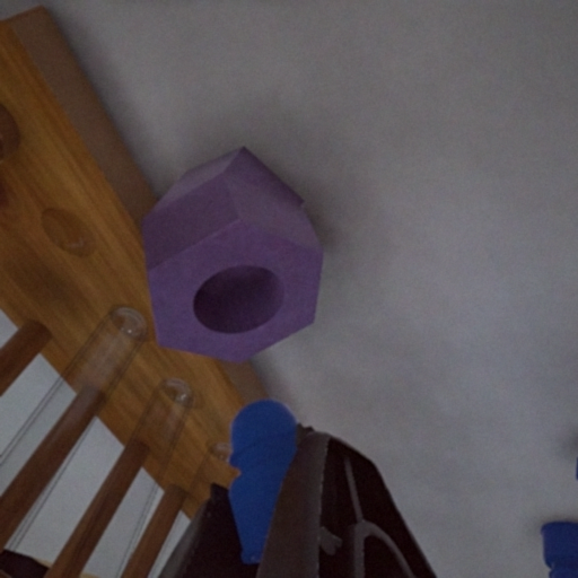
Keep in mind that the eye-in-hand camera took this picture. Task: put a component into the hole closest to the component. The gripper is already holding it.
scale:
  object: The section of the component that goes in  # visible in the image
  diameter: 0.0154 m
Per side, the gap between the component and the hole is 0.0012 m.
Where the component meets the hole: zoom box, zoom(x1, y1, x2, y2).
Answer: zoom(70, 250, 380, 560)
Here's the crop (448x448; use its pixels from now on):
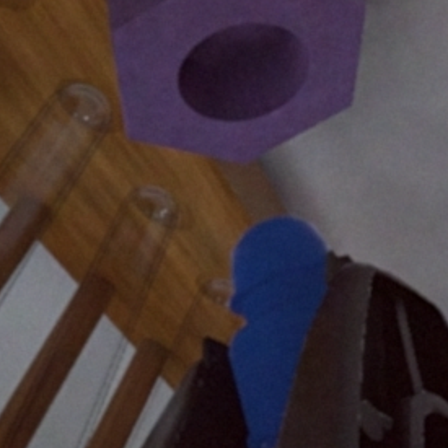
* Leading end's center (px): (269, 230)
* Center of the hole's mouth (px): (244, 74)
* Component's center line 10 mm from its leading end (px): (298, 318)
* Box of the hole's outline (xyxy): [177, 22, 309, 121]
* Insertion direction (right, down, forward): [-0.26, -0.66, 0.70]
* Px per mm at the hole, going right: 7.6
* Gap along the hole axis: 24.4 mm
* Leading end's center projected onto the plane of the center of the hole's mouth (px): (230, 79)
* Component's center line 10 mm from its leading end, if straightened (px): (291, 313)
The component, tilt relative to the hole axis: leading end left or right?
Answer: Left
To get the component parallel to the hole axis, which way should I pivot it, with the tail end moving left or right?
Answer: Left
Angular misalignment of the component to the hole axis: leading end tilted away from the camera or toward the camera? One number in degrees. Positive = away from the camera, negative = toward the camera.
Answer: -12
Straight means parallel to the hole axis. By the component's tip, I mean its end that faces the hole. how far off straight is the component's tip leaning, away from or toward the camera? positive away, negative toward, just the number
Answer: -12°
